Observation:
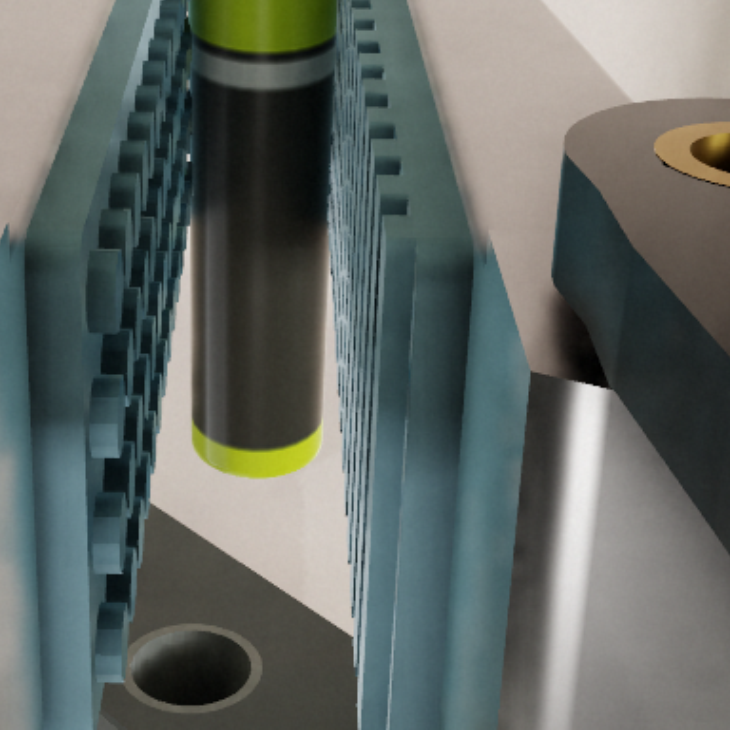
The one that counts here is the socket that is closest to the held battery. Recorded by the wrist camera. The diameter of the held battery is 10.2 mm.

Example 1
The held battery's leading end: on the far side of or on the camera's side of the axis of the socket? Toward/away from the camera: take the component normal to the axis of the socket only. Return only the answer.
camera's side
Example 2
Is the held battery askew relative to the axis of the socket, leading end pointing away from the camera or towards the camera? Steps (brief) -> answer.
If it were straight, the held battery would be seen about 60° from end-on
It's seen about 53° from end-on
Its back end leans 60 - 53 = 7° towards the camera, so its leading end points away from the camera
So: away
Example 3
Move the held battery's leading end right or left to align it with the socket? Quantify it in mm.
left, 5.6 mm
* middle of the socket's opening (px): (190, 666)
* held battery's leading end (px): (256, 444)
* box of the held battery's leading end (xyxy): [191, 406, 322, 484]
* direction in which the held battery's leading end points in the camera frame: [-0.01, 0.86, 0.51]
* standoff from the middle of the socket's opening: 28.7 mm
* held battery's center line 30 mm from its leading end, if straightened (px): (259, 77)
